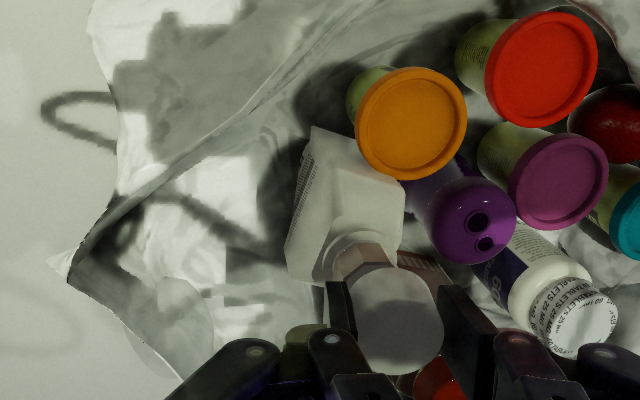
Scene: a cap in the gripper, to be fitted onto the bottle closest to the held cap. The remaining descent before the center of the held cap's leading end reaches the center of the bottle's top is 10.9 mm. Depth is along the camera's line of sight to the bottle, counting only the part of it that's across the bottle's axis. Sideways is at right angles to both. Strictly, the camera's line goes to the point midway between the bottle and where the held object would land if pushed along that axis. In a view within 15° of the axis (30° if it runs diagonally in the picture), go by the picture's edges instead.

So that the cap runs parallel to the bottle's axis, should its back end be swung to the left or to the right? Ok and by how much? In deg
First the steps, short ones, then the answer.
Leading end at (388, 305)
10 mm back along its center line: (393, 323)
If it were straight, that would be at (397, 324)
The difference has a component of 3.4 px to the left
At about 3.07 px/mm, that's 3.4 / 3.07 = 1.1 mm
Its back end leans asin(1.1 / 10) = 6° that way, so its leading end points to the right
Final answer: 6° right
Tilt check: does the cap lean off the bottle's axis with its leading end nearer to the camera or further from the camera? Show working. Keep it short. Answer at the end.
Leading end at (388, 305)
10 mm back along its center line: (393, 323)
If it were straight, that would be at (397, 324)
The difference has a component of 2.2 px nearer to the camera
At about 2.36 px/mm, that's 2.2 / 2.36 = 0.9 mm
Its back end leans asin(0.9 / 10) = 5° that way, so its leading end points further from the camera
Final answer: further
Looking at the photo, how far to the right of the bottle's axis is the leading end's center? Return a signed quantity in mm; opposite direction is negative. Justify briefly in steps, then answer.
Leading end at (388, 305), bottle at (372, 289)
Gap along the axis ≈ 10.9 mm
Pushed straight on, it lands at (379, 287)
Its miss has a component of 6.7 px to the right
Scale that way ≈ 2.75 px/mm
Offset = 6.7 / 2.75 = 2.4 mm
Final answer: 2.4
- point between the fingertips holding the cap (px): (388, 308)
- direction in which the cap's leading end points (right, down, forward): [-0.03, -0.37, 0.93]
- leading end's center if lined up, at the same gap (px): (381, 307)
